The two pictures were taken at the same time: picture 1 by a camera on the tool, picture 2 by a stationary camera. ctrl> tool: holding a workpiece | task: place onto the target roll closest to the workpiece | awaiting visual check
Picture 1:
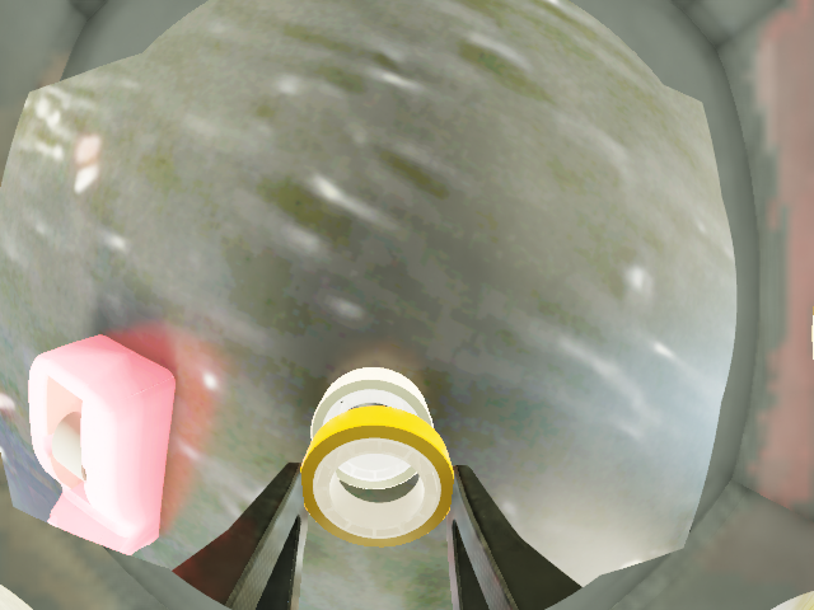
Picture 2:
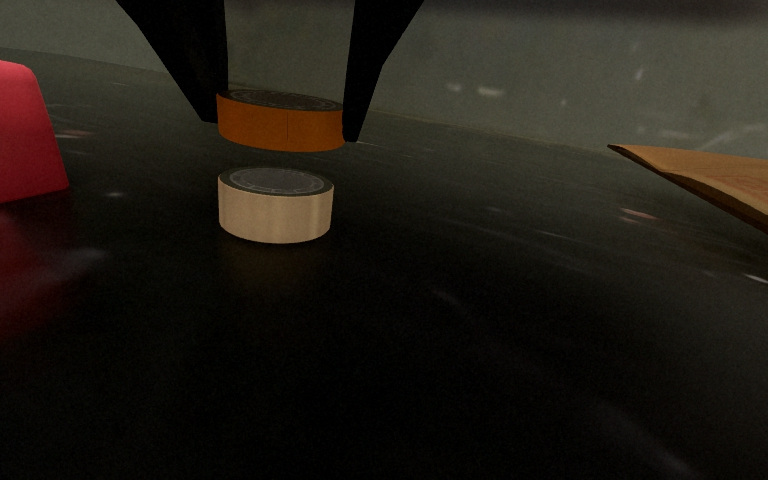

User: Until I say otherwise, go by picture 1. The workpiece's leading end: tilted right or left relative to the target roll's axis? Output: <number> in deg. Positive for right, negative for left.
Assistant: 0.8
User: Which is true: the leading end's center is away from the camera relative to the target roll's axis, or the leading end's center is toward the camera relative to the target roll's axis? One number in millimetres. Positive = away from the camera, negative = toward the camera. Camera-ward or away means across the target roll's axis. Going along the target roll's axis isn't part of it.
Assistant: 3.2
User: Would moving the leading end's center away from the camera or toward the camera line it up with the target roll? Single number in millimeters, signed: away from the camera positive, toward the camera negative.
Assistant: -3.2
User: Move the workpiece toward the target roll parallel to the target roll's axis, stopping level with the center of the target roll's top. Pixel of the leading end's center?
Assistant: (378, 446)
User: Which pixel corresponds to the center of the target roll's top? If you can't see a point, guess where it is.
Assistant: (372, 437)
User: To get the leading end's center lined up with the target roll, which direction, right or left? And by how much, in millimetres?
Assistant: Left, 2.3 mm
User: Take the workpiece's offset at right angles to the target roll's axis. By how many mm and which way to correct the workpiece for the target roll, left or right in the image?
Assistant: 2.3 mm left
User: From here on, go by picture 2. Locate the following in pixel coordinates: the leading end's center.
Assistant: (284, 135)
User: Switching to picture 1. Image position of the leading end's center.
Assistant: (377, 469)
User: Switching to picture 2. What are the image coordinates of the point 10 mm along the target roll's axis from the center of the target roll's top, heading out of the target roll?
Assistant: (279, 153)
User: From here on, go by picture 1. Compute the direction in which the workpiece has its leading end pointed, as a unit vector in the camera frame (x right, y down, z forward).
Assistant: [-0.04, -0.11, 0.99]
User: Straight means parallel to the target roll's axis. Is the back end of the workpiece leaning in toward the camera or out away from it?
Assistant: away
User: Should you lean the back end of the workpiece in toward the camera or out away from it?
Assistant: toward
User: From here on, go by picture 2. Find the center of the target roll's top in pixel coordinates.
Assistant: (278, 179)
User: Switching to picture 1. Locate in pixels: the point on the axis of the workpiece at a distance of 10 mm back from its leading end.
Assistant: (376, 488)
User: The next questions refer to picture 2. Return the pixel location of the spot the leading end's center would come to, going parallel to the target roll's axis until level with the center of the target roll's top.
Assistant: (282, 182)
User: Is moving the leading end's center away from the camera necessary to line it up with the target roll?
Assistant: Yes
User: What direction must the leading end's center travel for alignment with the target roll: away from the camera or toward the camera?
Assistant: Away
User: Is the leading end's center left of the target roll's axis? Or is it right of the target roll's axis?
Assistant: Right
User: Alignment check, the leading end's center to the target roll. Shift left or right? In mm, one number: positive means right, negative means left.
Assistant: -1.5
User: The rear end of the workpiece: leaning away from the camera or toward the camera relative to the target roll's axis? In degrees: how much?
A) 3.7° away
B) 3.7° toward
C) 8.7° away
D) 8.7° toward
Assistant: B
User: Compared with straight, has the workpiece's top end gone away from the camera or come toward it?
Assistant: Toward
